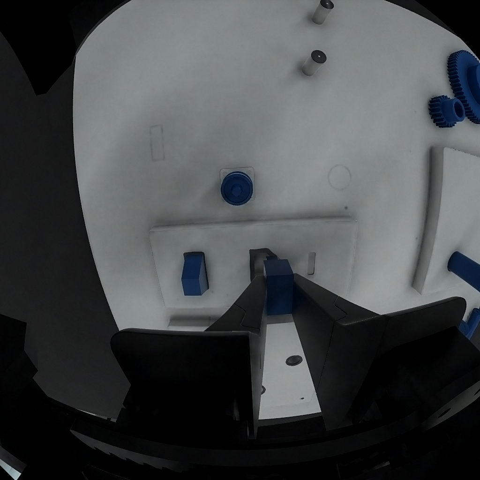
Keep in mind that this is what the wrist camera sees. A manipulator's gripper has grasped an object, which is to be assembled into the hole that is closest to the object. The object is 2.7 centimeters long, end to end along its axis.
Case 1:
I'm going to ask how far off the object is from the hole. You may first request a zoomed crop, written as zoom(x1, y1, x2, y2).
zoom(230, 200, 330, 300)
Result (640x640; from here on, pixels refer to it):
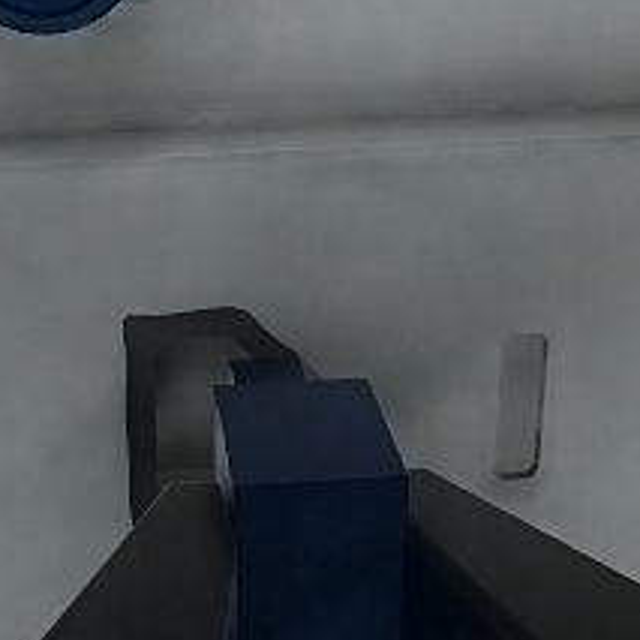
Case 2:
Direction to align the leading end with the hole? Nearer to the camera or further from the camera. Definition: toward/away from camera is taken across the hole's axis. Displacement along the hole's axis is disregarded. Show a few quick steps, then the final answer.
Leading end at (276, 447), hole at (213, 436)
Gap along the axis ≈ 1.0 mm
Pushed straight in, it lands at (274, 441)
Its miss has a component of 20.0 px further from the camera
Scale that way ≈ 10.31 px/mm
Offset = 20.0 / 10.31 = 1.9 mm
Answer: nearer
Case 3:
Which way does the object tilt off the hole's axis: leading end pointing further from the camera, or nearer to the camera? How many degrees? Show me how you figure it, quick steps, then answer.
Leading end at (276, 447)
20 mm back along its center line: (306, 565)
If it were straight, that would be at (309, 569)
The difference has a component of 4.1 px nearer to the camera
At about 11.37 px/mm, that's 4.1 / 11.37 = 0.4 mm
Its tail end leans asin(0.4 / 20) = 1° that way, so its leading end points further from the camera
Answer: further, 1 degree
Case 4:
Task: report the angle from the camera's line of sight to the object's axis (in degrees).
27 degrees
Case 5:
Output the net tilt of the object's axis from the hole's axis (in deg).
1 degree
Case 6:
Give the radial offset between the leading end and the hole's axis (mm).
5.3 mm
